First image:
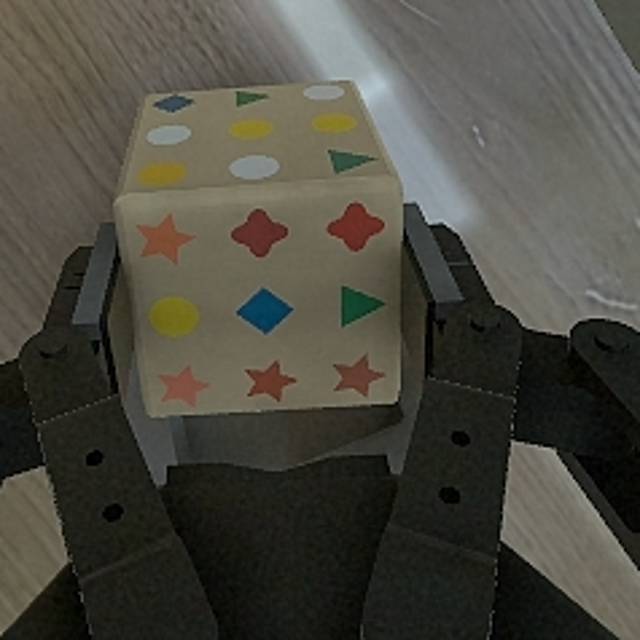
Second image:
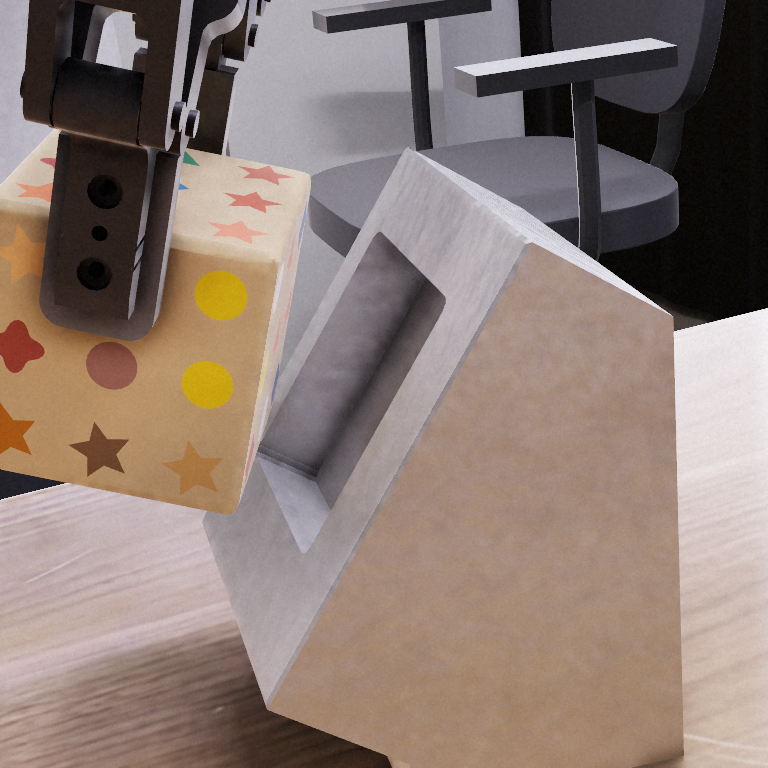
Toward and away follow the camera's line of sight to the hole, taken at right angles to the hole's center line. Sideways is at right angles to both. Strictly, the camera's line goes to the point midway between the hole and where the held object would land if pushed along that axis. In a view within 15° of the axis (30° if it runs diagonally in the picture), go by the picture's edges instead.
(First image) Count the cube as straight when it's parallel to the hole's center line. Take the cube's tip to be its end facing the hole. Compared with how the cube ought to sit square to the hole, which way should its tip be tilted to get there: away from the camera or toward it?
Away from the camera
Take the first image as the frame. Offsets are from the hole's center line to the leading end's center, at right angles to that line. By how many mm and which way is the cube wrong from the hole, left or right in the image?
4 mm right
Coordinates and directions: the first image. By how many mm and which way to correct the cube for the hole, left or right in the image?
4 mm left
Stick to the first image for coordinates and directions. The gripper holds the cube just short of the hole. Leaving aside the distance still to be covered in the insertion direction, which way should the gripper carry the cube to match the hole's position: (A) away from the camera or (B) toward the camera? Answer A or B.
A
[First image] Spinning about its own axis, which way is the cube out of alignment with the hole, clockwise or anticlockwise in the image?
It's out clockwise.
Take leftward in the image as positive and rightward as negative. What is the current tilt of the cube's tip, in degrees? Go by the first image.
20°
